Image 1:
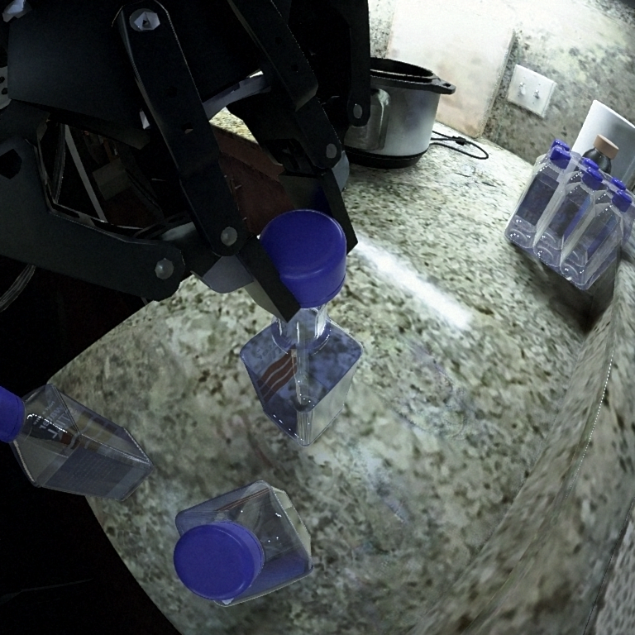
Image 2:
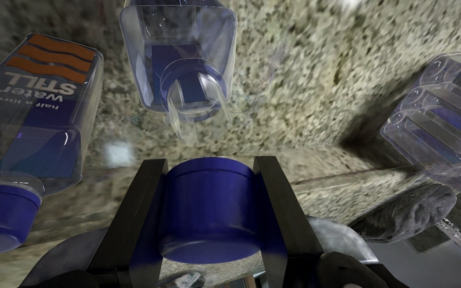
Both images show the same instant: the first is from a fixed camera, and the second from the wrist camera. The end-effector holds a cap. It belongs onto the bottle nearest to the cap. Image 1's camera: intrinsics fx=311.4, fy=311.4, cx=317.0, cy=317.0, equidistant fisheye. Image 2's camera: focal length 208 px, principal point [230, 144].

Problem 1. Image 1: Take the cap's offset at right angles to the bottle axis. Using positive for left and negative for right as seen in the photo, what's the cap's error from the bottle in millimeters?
-2.6 mm

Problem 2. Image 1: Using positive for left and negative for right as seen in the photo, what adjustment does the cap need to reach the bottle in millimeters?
+2.6 mm

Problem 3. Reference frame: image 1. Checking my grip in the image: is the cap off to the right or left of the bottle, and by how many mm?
Right, 2.6 mm

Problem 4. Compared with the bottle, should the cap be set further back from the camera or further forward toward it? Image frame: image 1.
Further back

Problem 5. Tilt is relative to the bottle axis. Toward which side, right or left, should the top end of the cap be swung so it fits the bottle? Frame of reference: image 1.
right

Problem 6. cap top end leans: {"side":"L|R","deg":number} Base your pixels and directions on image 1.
{"side":"L","deg":6}

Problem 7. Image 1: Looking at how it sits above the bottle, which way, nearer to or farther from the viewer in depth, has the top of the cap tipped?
Toward the viewer

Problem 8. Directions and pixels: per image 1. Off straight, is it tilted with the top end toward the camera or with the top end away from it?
Top toward

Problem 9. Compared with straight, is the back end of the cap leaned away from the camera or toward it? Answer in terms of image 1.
Toward the camera
